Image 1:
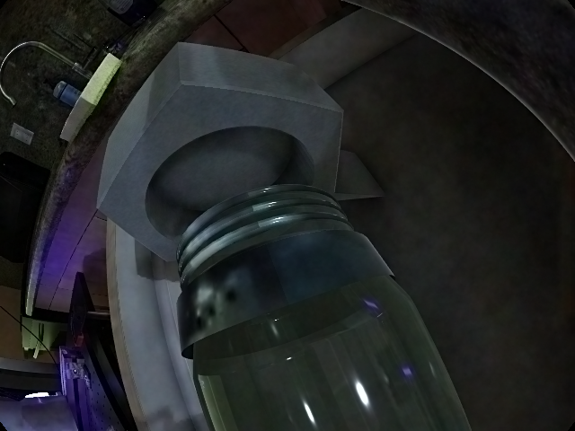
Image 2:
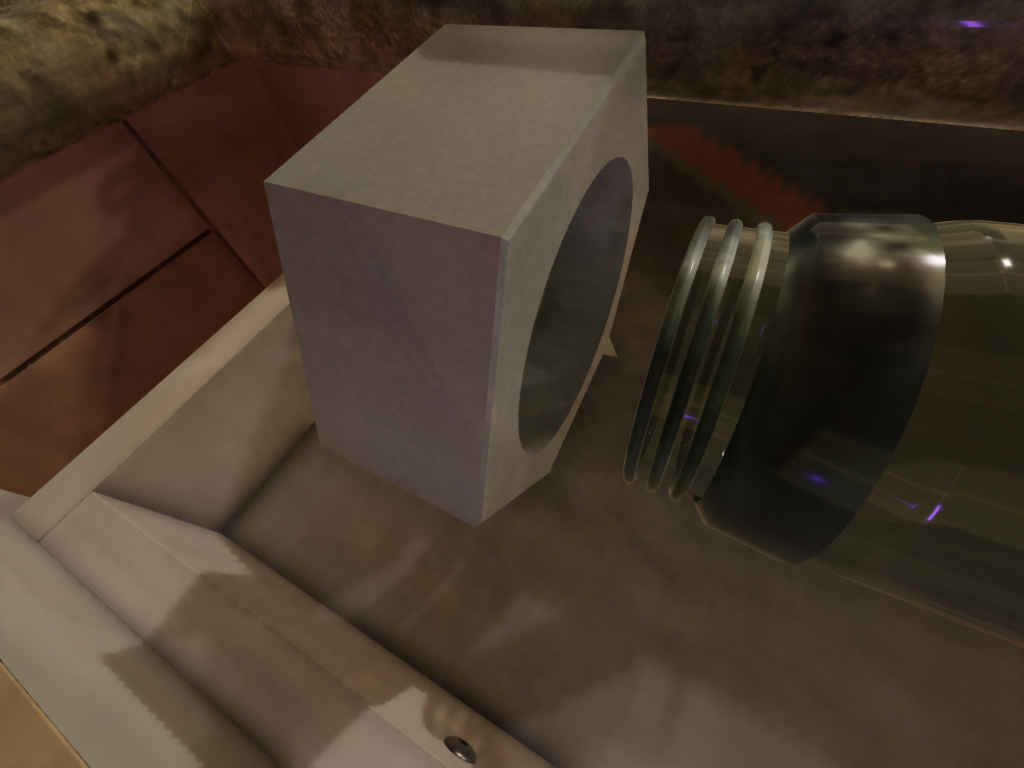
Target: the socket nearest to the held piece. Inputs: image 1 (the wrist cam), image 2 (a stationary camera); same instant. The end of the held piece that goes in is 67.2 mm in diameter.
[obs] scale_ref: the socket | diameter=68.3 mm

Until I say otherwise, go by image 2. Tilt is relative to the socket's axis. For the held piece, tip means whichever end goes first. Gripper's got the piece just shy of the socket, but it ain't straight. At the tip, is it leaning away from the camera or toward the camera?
Away
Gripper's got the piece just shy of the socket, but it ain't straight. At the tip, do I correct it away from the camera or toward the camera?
Toward
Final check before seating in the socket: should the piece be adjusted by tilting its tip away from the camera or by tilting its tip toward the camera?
It should be adjusted by tilting its tip 2.7° toward the camera.
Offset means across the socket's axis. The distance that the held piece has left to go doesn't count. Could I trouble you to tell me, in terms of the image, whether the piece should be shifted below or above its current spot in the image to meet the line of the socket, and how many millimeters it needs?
Above, 2.7 mm
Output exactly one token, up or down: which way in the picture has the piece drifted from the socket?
down
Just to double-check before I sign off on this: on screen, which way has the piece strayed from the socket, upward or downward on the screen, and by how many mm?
Downward, 2.7 mm
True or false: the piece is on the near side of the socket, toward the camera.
False
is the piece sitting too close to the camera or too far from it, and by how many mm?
too far from the camera, 5.7 mm
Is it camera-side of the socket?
No.
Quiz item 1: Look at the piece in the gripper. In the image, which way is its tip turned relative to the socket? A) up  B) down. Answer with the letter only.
B
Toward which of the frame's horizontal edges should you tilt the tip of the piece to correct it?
Toward the top edge
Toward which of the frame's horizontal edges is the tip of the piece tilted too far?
Toward the bottom edge
